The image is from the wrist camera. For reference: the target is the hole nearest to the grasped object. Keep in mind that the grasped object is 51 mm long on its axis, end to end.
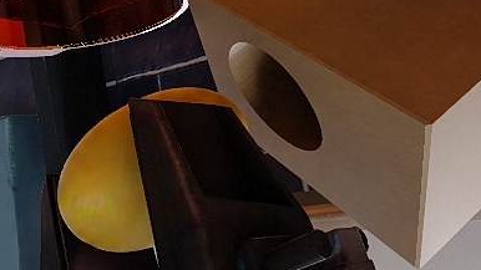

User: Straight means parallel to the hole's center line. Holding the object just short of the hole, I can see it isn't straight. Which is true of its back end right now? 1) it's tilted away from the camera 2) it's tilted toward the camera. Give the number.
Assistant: 2

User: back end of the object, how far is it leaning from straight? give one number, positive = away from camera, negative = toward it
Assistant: -4°

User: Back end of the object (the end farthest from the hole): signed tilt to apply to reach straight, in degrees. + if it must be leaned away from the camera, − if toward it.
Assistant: 4°

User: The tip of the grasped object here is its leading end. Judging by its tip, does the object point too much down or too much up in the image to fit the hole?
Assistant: down

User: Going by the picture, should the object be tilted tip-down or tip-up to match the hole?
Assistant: tip-up

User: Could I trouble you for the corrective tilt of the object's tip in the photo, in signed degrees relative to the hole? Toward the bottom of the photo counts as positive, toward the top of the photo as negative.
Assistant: -5°

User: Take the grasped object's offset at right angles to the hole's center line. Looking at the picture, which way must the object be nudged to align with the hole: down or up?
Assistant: Down
